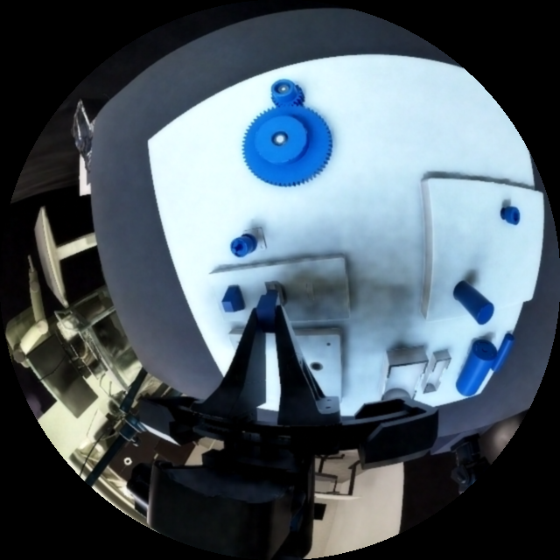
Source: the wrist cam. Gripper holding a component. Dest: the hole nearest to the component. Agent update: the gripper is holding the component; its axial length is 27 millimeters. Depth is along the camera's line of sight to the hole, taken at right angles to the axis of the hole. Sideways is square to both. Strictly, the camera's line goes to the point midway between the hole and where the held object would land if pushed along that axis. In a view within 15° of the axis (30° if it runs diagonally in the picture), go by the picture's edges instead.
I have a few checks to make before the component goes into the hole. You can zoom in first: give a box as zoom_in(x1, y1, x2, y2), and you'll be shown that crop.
zoom_in(230, 260, 330, 360)
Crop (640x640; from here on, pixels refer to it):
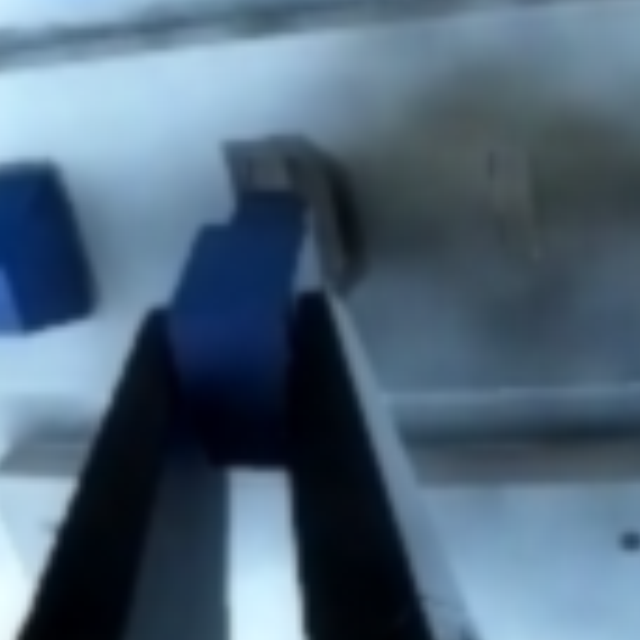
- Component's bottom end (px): (283, 247)
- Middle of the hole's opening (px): (299, 224)
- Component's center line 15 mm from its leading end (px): (260, 325)
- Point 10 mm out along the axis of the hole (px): (273, 262)
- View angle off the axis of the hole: 32°
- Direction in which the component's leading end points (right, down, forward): [0.14, -0.48, 0.86]
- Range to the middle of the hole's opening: 15.3 cm
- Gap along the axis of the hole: 6.7 mm
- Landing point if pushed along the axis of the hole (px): (300, 222)

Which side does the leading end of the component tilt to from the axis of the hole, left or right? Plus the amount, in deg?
10° left

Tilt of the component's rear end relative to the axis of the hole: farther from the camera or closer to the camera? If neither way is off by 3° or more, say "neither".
neither

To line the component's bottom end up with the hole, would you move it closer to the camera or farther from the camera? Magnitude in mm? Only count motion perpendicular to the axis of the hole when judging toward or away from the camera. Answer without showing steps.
0.3 mm farther

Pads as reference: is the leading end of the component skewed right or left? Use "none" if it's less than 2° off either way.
none
